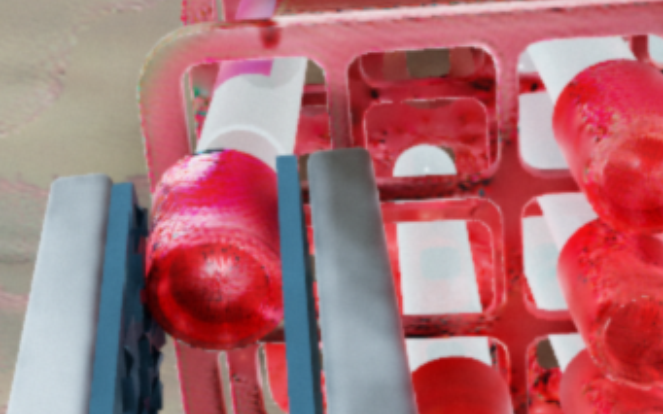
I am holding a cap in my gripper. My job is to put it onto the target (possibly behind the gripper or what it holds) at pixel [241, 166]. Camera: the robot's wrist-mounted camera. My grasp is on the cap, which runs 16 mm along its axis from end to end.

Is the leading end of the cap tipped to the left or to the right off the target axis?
Left
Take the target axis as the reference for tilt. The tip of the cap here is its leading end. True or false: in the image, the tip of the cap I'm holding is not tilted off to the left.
False
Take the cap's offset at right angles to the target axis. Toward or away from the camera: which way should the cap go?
Away from the camera
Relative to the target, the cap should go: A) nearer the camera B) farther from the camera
B
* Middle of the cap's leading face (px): (221, 209)
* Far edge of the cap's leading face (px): (207, 267)
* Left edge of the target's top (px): (194, 155)
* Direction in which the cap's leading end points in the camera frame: [0.03, -0.43, 0.90]
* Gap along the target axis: 18.3 mm
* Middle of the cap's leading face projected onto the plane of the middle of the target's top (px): (240, 133)
